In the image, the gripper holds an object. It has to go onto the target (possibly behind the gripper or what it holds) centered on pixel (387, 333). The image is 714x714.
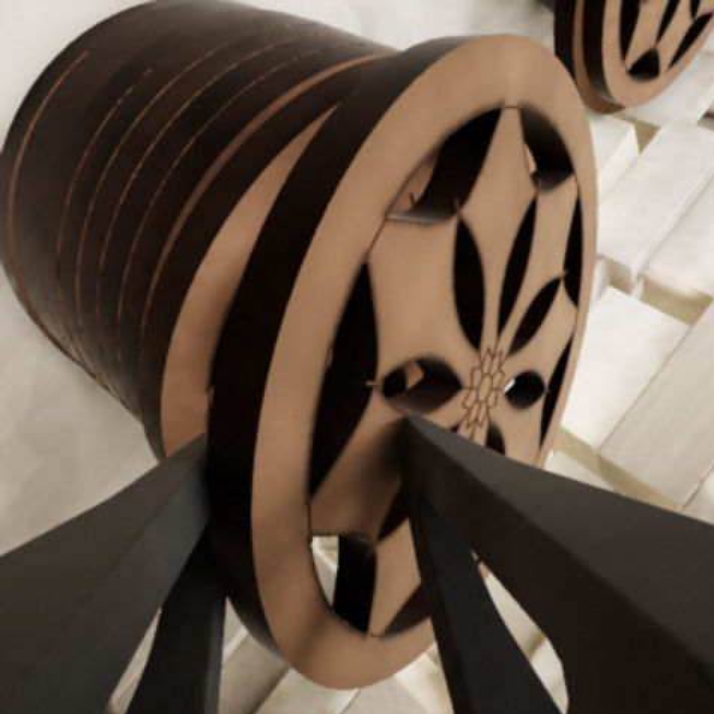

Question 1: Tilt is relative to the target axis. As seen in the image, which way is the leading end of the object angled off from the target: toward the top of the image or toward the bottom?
bottom
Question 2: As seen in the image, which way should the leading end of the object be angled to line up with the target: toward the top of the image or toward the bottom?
top
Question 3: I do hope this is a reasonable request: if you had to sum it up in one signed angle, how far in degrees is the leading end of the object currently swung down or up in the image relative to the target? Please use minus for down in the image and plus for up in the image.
-16°
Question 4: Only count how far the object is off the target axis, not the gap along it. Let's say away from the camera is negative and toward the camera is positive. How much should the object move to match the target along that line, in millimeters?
-16.7 mm
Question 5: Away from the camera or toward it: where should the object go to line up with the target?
Away from it
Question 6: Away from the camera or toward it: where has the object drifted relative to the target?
Toward it
